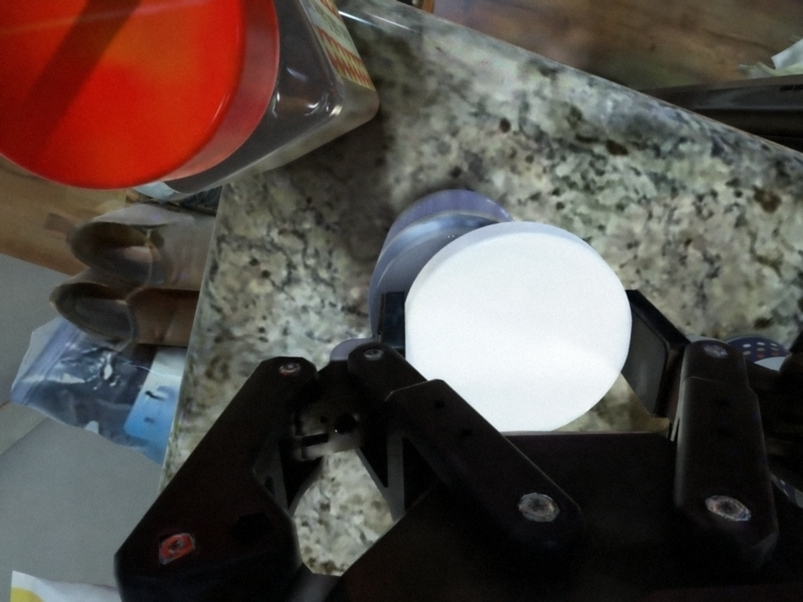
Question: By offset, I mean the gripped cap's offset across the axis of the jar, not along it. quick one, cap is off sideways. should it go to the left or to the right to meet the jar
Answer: to the left

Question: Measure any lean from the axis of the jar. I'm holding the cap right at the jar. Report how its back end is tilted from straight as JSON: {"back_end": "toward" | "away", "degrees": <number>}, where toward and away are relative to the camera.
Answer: {"back_end": "away", "degrees": 3}
